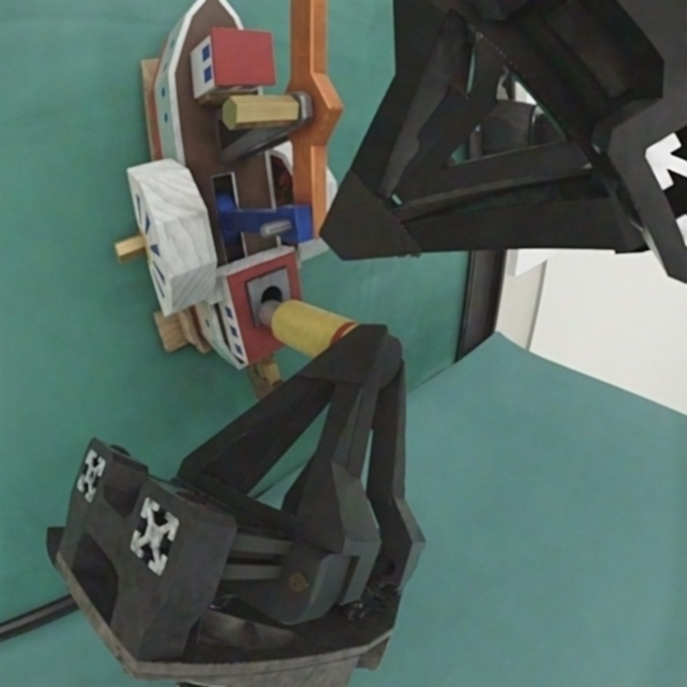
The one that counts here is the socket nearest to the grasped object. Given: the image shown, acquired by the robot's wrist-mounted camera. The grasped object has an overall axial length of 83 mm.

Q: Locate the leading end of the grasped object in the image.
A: [267, 311]
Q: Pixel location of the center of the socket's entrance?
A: [271, 298]
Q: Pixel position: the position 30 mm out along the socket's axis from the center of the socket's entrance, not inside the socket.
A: [306, 311]
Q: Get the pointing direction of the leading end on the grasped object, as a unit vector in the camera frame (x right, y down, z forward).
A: [-0.70, -0.30, 0.65]
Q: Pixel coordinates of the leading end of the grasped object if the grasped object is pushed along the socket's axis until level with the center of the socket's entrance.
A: [266, 311]
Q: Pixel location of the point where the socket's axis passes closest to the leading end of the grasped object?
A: [272, 299]
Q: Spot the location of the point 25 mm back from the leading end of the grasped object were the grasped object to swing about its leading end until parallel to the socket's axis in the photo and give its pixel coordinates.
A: [295, 323]
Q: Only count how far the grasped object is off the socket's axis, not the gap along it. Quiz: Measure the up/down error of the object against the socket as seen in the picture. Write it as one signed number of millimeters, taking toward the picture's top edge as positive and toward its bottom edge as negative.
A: -7.4 mm
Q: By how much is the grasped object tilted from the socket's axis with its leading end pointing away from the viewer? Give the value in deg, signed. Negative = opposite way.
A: 1
